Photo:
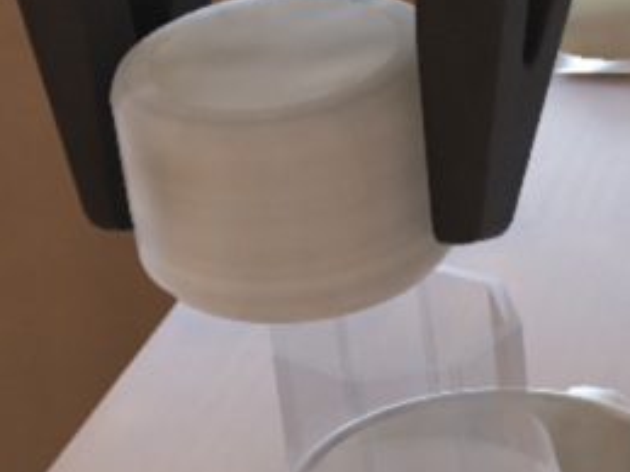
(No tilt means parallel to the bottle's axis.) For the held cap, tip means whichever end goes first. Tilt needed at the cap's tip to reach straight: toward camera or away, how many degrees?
Toward, 7°

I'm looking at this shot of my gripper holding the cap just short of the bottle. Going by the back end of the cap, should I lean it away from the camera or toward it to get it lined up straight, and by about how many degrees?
Away from the camera, 7°

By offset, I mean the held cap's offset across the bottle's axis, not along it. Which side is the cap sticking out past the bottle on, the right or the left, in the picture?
left

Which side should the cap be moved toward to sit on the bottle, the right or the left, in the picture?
right

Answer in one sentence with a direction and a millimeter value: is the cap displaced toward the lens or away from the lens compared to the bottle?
It is displaced 2.4 mm toward the lens.
